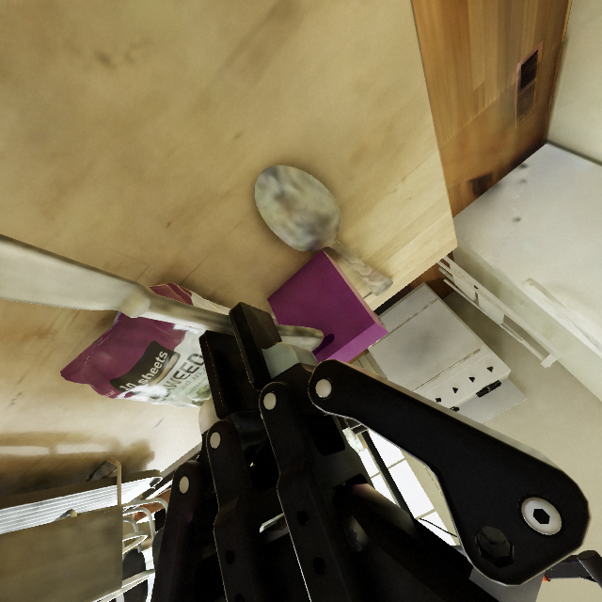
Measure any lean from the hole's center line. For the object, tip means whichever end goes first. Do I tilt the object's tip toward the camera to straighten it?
Yes.
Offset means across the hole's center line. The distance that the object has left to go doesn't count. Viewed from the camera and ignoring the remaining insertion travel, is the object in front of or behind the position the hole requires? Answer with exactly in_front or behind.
behind
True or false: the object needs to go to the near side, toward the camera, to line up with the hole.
True
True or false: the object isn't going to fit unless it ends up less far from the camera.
True
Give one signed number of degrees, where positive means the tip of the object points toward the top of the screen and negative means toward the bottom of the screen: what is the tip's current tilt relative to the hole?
3
